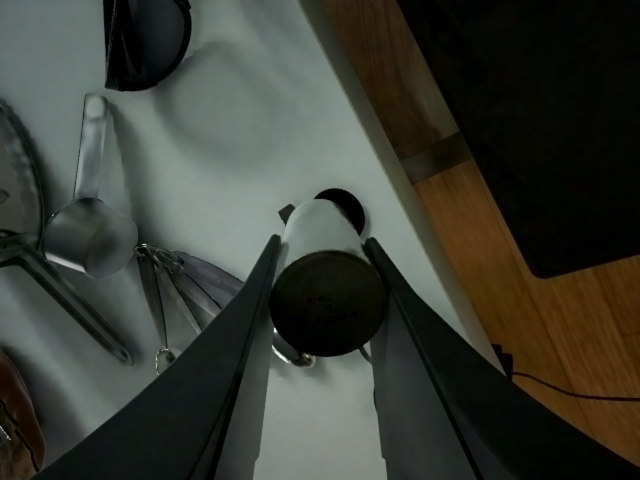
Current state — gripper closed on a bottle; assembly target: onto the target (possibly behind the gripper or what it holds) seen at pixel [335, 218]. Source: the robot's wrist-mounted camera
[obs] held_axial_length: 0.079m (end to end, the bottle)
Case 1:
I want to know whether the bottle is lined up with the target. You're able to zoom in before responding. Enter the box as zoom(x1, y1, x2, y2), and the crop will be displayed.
zoom(110, 170, 410, 470)
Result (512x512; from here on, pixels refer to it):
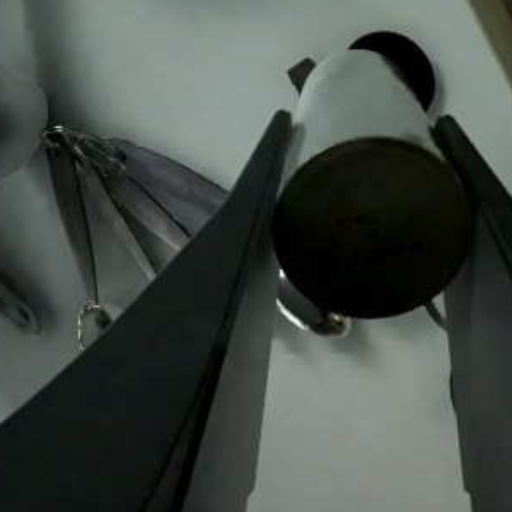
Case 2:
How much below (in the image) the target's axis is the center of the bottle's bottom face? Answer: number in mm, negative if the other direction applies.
0
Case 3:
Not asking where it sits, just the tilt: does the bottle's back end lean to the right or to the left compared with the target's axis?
Right
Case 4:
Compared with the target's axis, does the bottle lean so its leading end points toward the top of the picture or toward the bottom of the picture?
Down
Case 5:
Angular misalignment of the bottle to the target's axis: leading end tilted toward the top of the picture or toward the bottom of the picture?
Down
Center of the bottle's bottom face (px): [356, 105]
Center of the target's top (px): [385, 82]
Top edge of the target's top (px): [385, 31]
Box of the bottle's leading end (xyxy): [299, 49, 413, 159]
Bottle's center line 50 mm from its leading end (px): [364, 168]
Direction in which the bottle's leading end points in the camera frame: [-0.03, -0.28, 0.96]
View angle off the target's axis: 26°
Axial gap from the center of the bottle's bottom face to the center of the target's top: 28 mm
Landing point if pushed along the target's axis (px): [391, 81]
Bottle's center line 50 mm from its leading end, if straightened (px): [262, 172]
